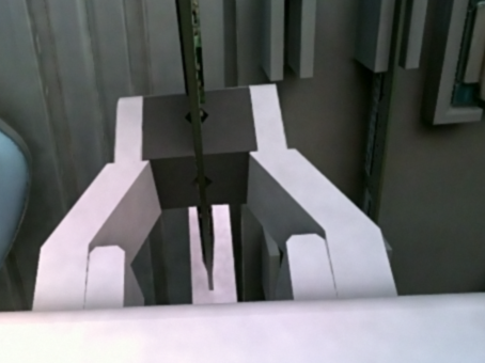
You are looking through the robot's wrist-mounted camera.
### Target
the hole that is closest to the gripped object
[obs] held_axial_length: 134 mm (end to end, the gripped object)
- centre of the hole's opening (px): (207, 226)
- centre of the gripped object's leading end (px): (208, 244)
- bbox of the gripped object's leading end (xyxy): [203, 203, 213, 290]
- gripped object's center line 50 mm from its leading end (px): (201, 161)
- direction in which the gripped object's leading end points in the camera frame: [0.14, 0.47, 0.87]
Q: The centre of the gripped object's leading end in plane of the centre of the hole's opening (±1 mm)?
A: no
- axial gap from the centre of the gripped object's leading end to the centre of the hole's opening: 11.1 mm
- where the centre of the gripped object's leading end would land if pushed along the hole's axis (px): (209, 258)
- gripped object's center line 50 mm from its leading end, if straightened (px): (202, 156)
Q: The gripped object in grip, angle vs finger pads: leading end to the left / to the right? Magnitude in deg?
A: 0°
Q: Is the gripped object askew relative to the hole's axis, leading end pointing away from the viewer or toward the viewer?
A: away
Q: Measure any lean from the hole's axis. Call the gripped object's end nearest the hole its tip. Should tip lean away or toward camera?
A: toward
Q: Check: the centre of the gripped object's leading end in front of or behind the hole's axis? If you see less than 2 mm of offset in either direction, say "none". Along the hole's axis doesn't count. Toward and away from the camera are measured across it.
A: in front
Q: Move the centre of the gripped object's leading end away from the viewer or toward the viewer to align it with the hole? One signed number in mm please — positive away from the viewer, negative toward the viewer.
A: 12.4
